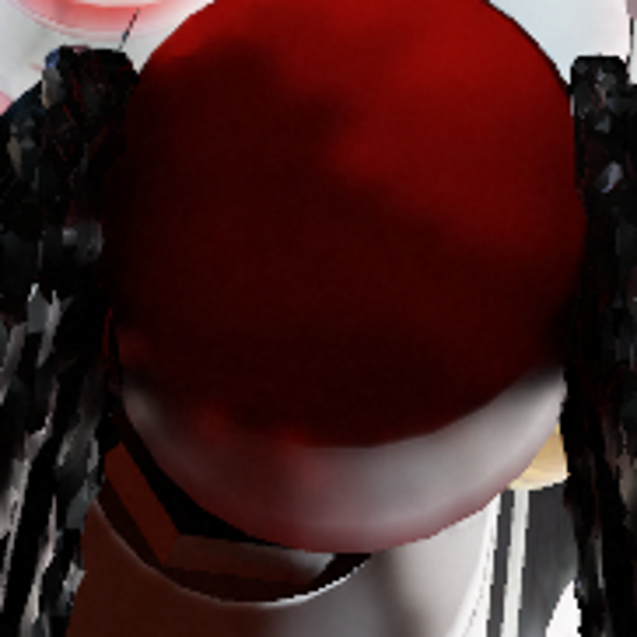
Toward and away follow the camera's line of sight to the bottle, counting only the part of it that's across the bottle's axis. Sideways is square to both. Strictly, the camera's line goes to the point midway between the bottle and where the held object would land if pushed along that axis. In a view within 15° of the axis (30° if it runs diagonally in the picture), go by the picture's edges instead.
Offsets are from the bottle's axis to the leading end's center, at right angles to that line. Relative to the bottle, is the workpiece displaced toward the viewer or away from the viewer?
Away from the viewer

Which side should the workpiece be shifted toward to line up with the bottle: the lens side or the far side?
the lens side

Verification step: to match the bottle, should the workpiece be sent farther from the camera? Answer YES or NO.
NO

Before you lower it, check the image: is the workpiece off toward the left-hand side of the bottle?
No

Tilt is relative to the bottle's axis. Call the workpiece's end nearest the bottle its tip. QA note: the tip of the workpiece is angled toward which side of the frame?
Right

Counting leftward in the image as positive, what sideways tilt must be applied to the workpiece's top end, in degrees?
-12°
